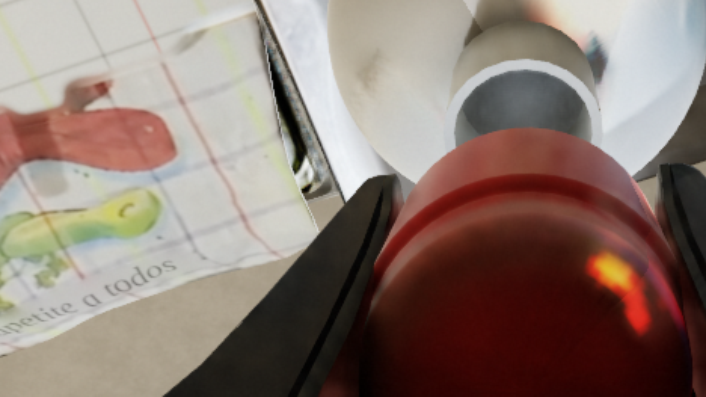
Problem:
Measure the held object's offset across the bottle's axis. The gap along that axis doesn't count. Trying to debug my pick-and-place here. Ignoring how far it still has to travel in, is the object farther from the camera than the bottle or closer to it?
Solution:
Closer
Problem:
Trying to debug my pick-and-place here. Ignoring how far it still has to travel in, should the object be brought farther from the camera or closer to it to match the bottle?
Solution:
Farther
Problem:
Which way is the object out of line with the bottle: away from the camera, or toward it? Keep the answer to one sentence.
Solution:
It is out of line toward the camera.
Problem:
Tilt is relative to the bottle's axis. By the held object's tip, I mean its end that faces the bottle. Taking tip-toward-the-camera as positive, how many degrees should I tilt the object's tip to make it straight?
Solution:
15 degrees
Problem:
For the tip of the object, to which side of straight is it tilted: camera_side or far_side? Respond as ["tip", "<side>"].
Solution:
["tip", "far_side"]
